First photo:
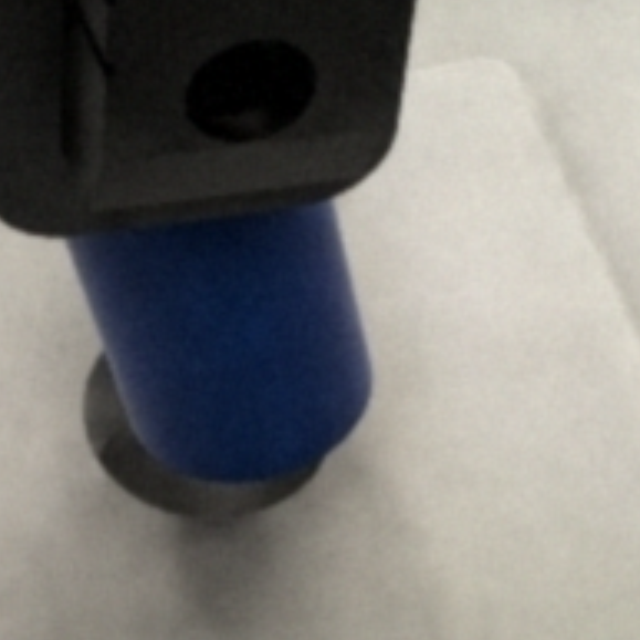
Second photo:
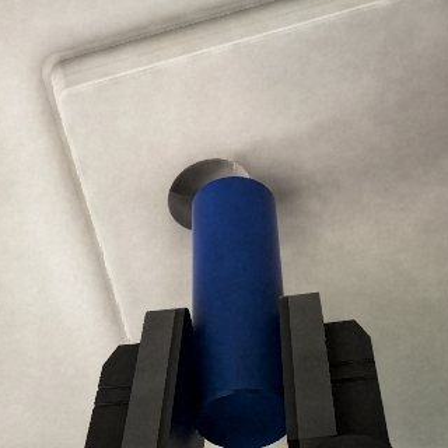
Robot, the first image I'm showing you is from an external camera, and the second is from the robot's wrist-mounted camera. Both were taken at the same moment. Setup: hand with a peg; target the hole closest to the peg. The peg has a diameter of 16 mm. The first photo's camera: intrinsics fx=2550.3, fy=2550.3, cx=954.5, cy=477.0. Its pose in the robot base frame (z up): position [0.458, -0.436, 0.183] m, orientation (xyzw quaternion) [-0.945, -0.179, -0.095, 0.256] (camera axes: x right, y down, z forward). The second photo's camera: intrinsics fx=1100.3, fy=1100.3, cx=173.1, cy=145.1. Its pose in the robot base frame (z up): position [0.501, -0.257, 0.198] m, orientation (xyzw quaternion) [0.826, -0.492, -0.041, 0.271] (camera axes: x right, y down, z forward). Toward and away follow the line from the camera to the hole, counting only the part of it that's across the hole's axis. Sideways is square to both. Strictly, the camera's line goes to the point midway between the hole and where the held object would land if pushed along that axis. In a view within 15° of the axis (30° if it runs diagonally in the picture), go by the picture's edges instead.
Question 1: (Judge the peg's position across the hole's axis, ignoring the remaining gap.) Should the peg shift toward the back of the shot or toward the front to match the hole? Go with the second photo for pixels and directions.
Toward the back
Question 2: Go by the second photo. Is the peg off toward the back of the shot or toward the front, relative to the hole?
Toward the front
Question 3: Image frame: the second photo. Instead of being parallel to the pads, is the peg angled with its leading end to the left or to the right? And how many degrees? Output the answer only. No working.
0°
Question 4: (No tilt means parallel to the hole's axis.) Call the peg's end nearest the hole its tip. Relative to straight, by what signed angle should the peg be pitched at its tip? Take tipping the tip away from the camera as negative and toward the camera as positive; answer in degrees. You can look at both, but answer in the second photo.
-6°
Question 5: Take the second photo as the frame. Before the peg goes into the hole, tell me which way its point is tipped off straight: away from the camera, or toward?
Toward
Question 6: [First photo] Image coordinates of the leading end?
(252,391)
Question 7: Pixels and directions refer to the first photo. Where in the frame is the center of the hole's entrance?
(211,408)
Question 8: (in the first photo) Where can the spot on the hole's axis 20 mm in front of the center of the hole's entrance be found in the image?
(219,258)
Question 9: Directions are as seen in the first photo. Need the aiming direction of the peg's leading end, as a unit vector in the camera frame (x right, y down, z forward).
[-0.04, 0.60, 0.80]
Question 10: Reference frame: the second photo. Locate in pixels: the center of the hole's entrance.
(210,196)
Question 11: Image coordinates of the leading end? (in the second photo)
(233,205)
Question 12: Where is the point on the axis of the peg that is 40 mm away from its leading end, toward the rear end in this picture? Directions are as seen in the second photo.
(241,375)
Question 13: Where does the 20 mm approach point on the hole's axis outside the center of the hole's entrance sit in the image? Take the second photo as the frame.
(235,254)
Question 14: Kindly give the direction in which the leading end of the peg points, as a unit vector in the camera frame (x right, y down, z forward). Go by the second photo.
[0.01, -0.65, 0.76]
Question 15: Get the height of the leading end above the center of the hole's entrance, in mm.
7.3 mm
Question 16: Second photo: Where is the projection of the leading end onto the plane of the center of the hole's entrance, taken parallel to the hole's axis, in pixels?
(224,185)
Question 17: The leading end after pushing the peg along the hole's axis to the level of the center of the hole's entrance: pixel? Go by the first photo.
(248,441)
